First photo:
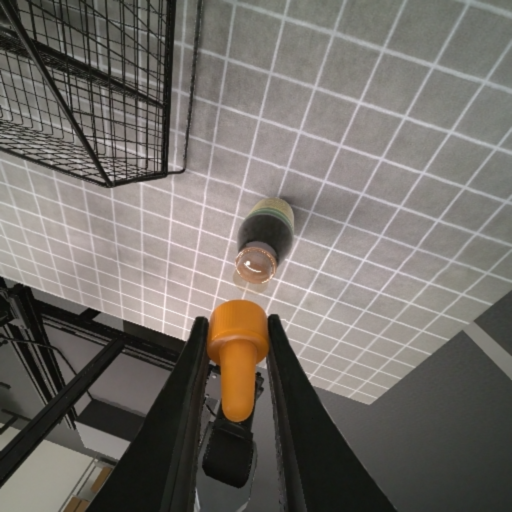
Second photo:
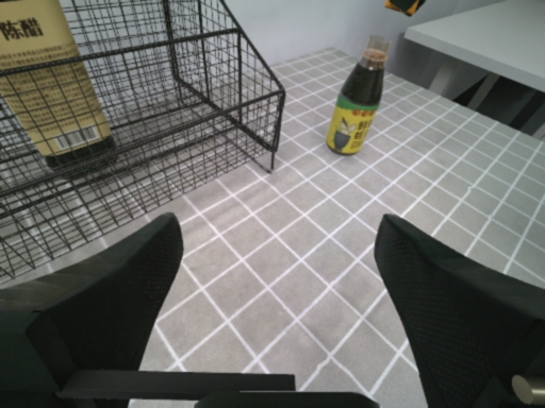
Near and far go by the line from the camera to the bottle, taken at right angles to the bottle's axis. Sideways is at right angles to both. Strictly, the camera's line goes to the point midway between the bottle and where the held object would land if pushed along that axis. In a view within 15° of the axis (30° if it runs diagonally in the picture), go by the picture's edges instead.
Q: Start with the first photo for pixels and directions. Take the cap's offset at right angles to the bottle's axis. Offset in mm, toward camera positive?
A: -7.7 mm
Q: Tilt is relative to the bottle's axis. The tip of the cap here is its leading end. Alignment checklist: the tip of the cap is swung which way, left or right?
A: left
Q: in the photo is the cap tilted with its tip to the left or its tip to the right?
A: left
